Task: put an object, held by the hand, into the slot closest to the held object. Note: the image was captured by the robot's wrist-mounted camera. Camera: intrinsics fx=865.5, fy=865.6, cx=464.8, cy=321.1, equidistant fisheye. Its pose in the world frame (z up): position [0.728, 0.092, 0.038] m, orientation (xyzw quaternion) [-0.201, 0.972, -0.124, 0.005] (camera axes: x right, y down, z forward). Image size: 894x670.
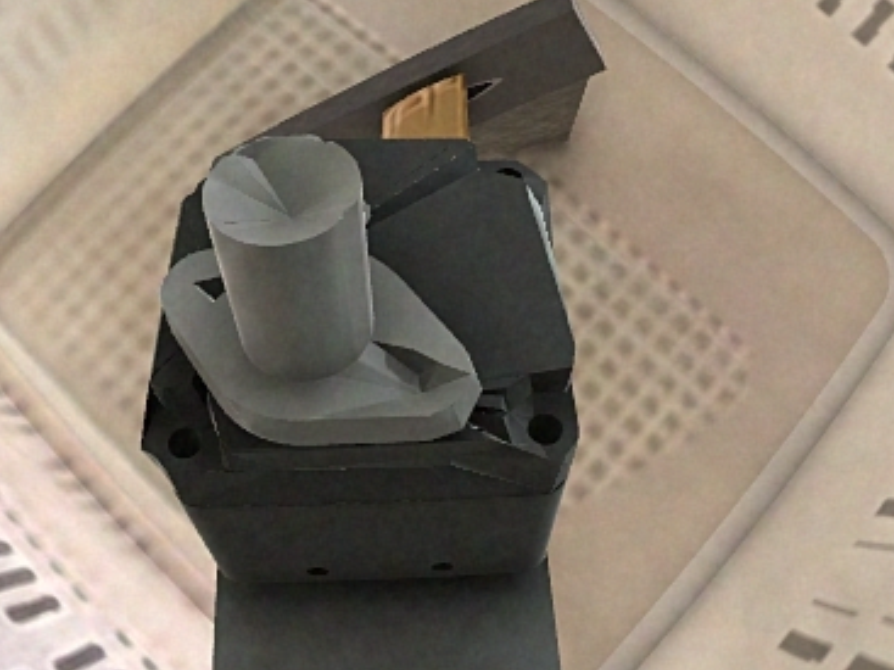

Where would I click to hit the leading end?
(423, 92)

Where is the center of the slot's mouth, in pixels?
(450, 101)

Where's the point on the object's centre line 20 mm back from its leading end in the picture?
(423, 127)

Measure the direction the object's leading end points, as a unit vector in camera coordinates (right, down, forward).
[-0.03, -0.77, 0.64]

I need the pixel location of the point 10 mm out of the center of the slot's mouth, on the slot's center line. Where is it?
(450, 119)

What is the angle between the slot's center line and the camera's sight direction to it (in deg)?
38°

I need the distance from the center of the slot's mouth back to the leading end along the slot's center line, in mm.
3 mm

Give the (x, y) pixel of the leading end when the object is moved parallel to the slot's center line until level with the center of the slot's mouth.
(423, 87)

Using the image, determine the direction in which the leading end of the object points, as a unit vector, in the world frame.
[0.36, -0.83, -0.43]

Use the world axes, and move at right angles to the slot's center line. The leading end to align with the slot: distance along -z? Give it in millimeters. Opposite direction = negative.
5

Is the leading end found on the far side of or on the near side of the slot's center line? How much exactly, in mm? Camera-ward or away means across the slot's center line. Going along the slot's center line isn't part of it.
near side, 6 mm

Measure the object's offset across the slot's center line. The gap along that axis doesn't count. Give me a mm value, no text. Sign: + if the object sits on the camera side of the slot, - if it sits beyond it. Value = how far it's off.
6

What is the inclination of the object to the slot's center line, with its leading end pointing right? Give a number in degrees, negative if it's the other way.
0

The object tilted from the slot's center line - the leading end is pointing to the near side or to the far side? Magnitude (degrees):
far side, 2°

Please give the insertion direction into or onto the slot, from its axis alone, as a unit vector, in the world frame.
[0.36, -0.84, -0.39]

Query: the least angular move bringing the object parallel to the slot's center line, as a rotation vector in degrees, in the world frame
[-2, -1, 0]
